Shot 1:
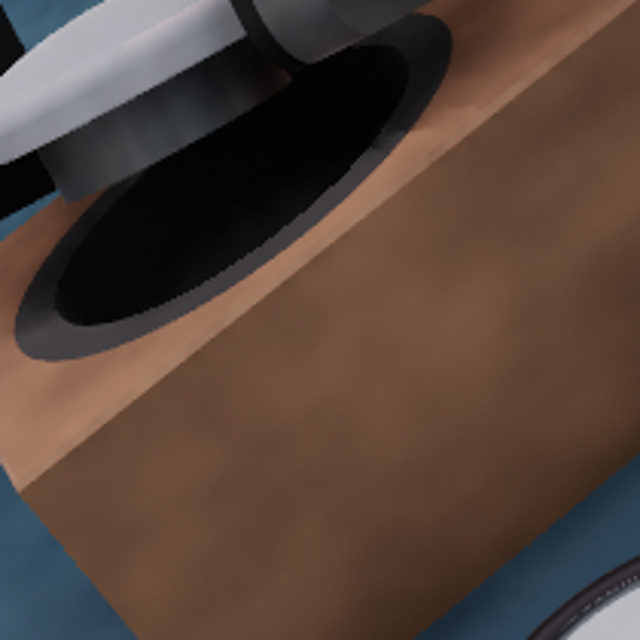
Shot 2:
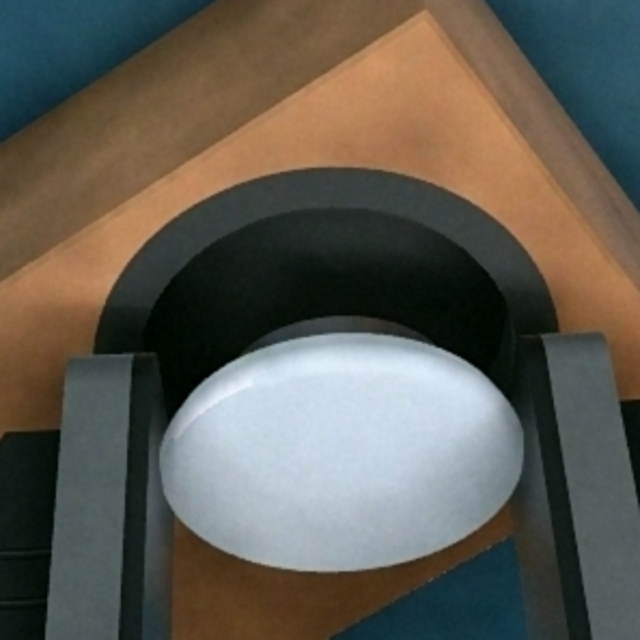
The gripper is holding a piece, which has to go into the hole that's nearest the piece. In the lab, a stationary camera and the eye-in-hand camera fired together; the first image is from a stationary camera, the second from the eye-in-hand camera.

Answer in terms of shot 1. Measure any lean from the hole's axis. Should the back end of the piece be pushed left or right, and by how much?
Left, 8°
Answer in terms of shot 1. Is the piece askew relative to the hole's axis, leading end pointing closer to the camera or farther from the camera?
Closer
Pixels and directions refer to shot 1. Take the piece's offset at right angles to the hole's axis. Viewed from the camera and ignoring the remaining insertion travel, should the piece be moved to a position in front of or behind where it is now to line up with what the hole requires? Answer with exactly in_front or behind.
behind
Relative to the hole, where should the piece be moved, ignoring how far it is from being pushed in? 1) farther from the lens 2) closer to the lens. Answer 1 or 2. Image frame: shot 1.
1
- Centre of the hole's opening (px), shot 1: [230, 180]
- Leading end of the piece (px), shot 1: [178, 141]
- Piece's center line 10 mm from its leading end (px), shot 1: [114, 24]
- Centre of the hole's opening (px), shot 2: [329, 367]
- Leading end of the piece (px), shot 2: [339, 389]
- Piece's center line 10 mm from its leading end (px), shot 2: [344, 488]
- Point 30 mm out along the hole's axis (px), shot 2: [350, 612]
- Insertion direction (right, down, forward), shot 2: [-0.11, -0.50, 0.86]
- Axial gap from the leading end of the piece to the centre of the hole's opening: 5.3 mm
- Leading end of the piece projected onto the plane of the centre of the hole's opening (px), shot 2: [335, 352]
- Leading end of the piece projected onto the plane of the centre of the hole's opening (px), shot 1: [219, 195]
